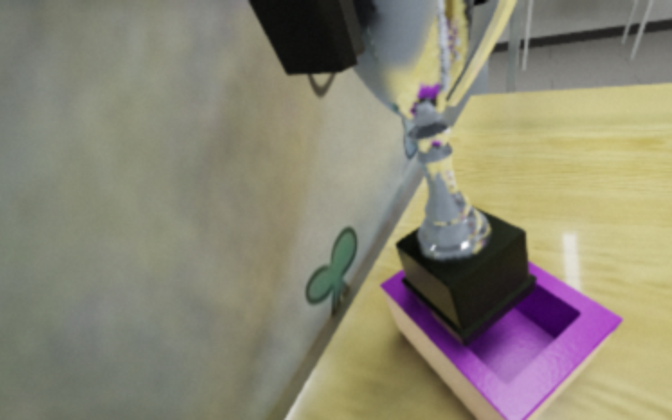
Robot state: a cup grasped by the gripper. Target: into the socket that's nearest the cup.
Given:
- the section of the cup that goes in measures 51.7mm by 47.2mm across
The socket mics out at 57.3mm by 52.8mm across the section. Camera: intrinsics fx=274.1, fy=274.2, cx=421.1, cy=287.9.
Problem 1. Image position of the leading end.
[465, 288]
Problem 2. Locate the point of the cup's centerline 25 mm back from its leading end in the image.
[459, 253]
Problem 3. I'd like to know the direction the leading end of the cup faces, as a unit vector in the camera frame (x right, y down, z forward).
[0.24, 0.64, 0.73]
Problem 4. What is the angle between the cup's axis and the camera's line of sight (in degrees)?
41
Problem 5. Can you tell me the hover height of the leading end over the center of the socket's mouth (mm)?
5.4
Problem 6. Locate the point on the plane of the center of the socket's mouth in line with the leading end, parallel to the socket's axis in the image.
[466, 294]
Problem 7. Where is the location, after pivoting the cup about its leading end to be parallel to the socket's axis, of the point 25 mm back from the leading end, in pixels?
[463, 255]
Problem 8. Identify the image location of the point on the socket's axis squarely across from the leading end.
[499, 303]
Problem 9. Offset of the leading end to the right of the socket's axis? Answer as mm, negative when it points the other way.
-16.9
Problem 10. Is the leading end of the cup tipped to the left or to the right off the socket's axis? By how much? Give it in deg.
5 deg right
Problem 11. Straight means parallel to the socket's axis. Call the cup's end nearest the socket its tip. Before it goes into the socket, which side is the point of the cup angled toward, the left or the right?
It's angled toward the right.
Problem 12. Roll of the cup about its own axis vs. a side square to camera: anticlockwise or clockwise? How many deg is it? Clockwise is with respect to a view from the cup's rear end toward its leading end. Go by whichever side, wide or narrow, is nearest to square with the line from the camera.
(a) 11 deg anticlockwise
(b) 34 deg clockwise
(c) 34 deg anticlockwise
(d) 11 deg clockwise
c
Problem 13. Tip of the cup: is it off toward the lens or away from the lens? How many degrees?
Toward the lens, 2°
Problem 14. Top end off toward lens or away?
away
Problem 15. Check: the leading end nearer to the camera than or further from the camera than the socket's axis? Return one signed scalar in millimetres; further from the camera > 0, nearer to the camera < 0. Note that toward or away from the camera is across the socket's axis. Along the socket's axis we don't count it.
8.8
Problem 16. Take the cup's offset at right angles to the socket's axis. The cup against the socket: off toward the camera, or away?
away
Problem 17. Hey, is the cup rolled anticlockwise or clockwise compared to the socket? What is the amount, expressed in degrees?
1 deg clockwise
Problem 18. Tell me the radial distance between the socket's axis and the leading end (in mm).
19.0
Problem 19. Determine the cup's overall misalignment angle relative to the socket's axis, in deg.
5
